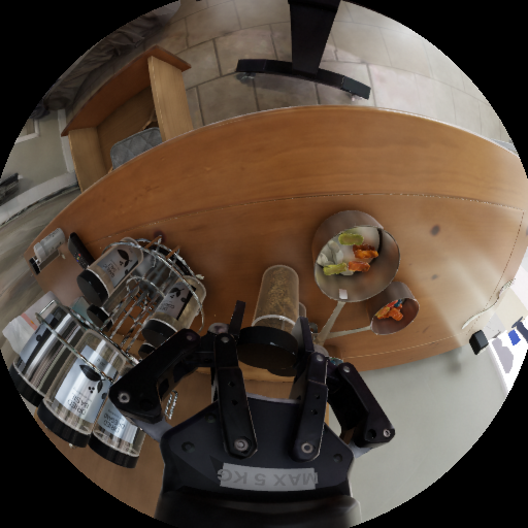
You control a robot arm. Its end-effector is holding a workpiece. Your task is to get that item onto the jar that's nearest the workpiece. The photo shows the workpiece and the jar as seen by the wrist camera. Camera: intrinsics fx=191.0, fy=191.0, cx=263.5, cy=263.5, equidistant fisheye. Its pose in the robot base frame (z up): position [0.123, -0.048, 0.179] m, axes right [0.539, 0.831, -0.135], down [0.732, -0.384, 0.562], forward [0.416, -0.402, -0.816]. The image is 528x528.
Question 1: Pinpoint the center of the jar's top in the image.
(274, 331)

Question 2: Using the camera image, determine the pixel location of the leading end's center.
(266, 342)

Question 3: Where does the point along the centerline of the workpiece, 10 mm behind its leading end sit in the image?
(264, 355)

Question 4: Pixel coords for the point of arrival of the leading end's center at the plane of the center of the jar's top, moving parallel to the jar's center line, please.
(270, 313)

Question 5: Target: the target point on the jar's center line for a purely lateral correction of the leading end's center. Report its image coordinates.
(271, 359)

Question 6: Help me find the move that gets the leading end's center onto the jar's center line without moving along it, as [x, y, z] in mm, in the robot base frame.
[23.4, -10.4, 0.0]

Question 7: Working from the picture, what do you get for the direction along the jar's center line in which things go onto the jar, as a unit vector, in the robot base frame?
[0.00, 0.00, -1.00]

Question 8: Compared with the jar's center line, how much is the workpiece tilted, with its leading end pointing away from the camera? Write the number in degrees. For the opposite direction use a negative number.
-4

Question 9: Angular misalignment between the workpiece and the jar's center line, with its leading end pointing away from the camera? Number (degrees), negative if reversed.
-4

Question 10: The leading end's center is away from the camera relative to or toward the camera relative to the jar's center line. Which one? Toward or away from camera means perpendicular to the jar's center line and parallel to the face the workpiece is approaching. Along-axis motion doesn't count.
Toward

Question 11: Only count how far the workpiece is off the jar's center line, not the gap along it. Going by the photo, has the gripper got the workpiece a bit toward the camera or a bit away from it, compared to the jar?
A bit toward the camera, 25.1 mm.

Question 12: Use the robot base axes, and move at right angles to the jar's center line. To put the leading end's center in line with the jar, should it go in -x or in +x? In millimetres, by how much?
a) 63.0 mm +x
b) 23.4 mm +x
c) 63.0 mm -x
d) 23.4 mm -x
b

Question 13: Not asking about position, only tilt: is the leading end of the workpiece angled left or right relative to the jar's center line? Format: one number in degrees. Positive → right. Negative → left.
1
